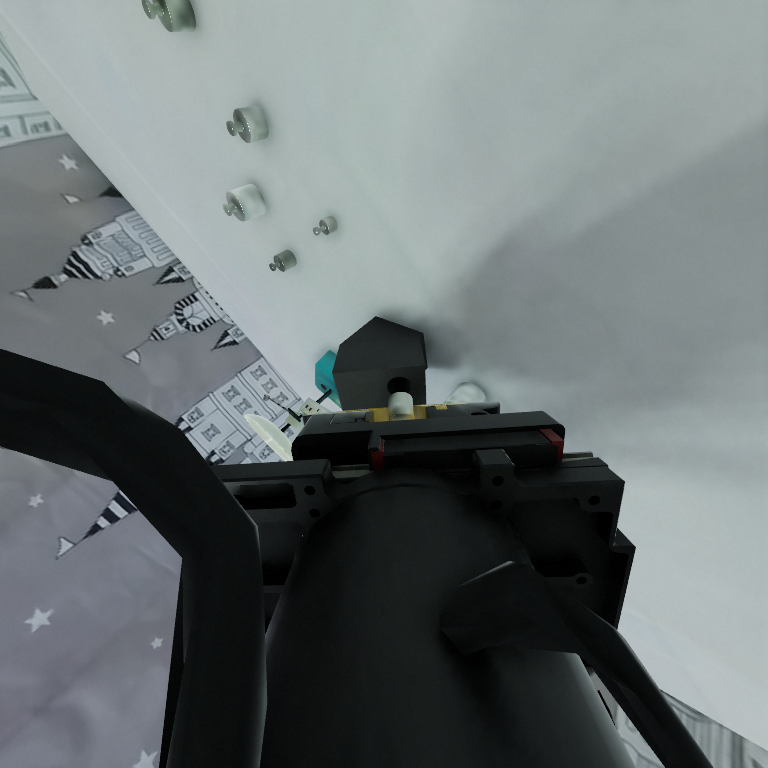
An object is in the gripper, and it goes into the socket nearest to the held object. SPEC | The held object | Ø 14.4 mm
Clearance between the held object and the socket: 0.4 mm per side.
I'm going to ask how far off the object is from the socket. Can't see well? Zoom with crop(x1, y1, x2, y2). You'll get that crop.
crop(360, 350, 460, 450)
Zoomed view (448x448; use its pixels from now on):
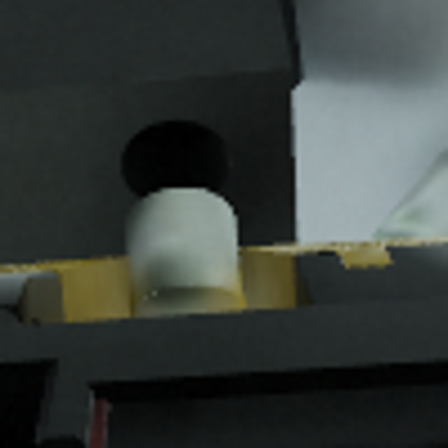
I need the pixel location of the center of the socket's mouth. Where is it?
x=175, y=165
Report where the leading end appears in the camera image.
x=179, y=218
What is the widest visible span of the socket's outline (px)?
111 px
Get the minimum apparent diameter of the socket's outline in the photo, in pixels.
87 px
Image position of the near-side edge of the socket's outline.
x=173, y=120
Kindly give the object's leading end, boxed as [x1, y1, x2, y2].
[125, 185, 233, 249]
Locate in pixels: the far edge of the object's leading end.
x=180, y=249
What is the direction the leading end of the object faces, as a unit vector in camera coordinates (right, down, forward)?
[-0.03, -0.78, 0.63]
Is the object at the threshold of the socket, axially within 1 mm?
No
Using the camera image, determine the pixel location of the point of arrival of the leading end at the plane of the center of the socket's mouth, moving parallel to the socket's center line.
x=176, y=174
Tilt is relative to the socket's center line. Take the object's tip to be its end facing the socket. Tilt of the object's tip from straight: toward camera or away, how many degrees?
Toward, 14°
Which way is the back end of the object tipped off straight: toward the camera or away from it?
The back end is tipped away from the camera.
